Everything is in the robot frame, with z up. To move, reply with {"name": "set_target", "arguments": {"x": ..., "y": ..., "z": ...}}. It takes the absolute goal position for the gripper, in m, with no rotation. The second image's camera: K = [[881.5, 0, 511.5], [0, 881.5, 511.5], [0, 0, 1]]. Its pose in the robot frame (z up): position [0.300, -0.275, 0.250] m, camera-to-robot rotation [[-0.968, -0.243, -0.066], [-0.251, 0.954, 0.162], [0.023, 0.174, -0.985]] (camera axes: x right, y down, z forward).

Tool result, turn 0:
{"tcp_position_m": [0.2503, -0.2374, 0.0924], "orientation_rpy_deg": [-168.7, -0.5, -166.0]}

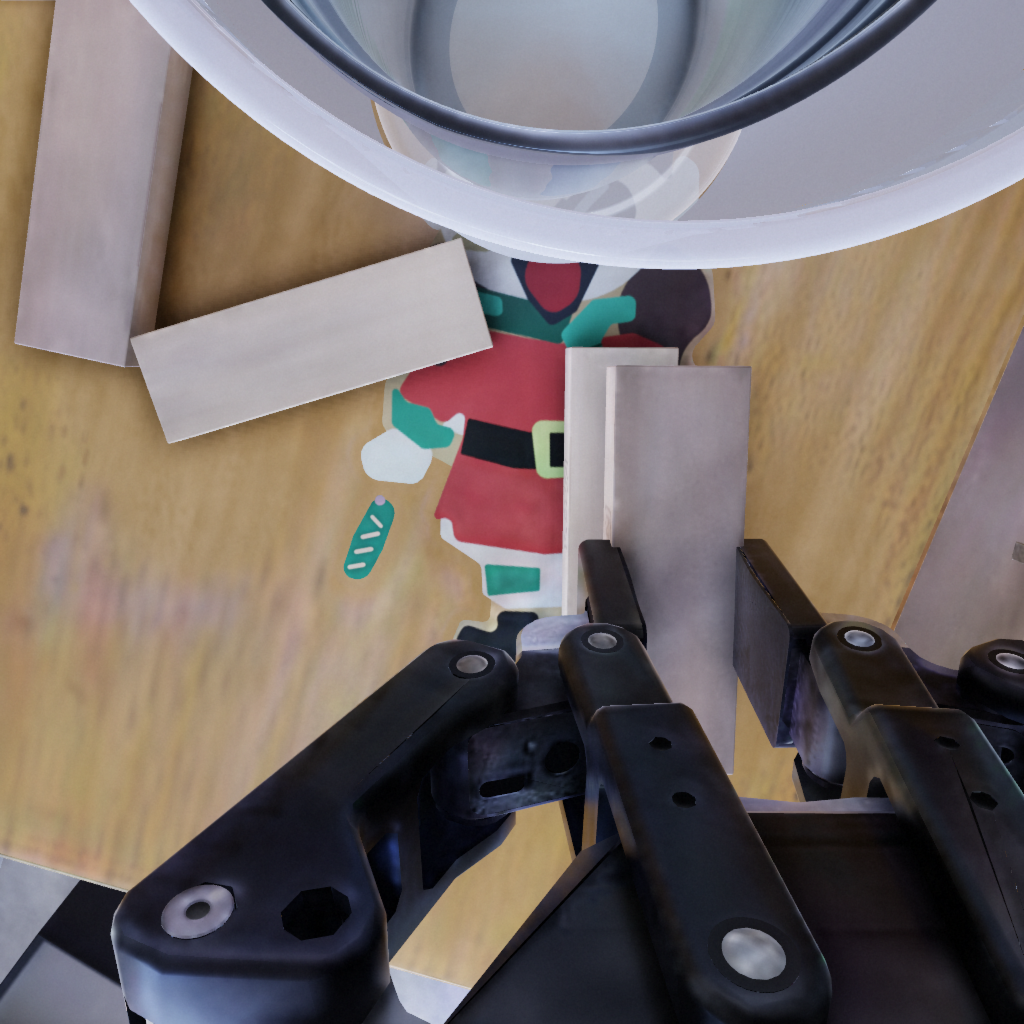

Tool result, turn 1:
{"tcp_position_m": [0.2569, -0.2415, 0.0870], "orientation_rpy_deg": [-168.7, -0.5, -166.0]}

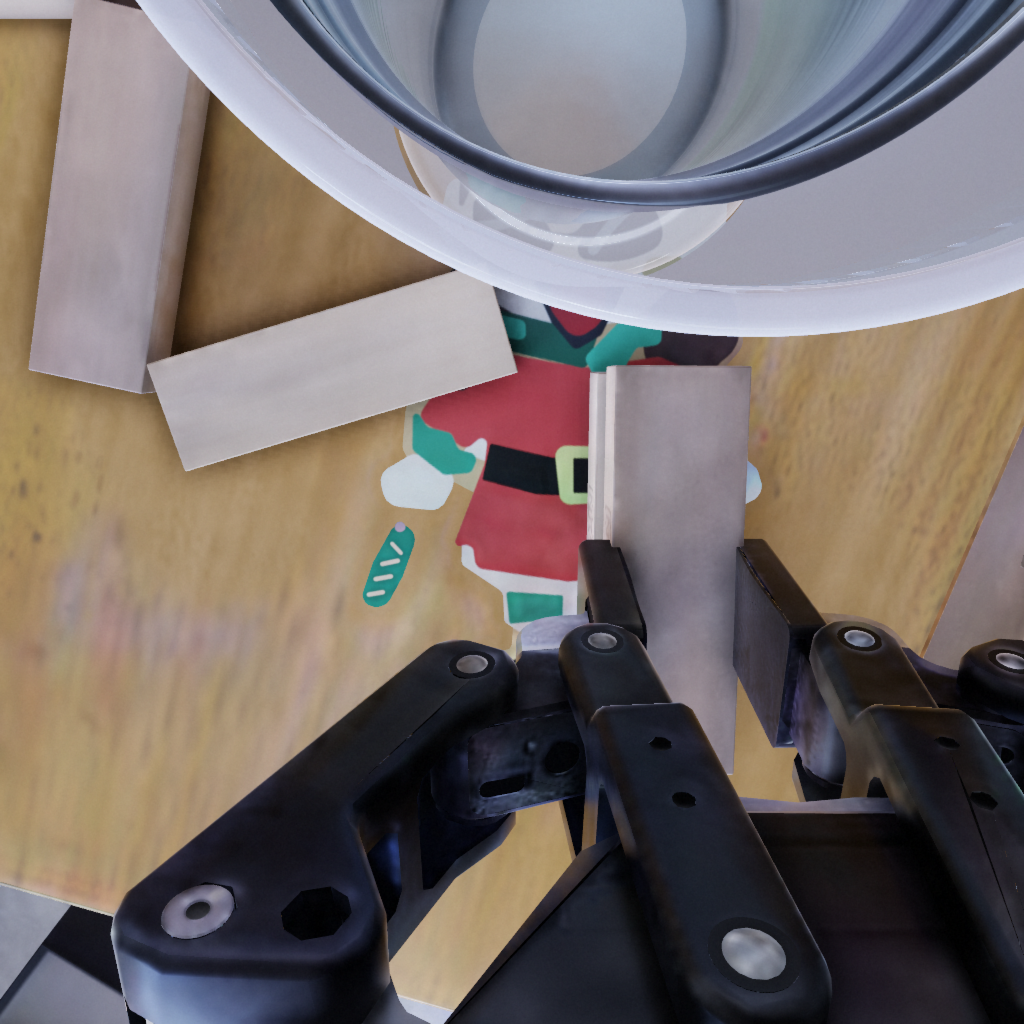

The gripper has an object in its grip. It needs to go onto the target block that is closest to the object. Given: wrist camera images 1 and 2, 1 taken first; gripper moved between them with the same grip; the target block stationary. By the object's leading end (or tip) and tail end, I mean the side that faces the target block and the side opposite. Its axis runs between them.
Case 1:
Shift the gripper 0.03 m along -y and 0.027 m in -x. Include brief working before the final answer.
Now at [0.2569, -0.2415, 0.0870]
Move by [-0.0270, -0.0300, 0.0000]
x: 0.2569 - 0.0270 = 0.2299
y: -0.2415 - 0.0300 = -0.2715
z: 0.0870 + 0.0000 = 0.0870
=> {"name": "set_target", "arguments": {"x": 0.2299, "y": -0.2715, "z": 0.0870}}
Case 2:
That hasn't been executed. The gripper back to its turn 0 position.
{"name": "set_target", "arguments": {"x": 0.2503, "y": -0.2374, "z": 0.0924}}
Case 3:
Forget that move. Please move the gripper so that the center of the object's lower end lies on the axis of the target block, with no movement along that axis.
{"name": "set_target", "arguments": {"x": 0.2557, "y": -0.2404, "z": 0.0870}}
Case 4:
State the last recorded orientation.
[-168.7, -0.5, -166.0]
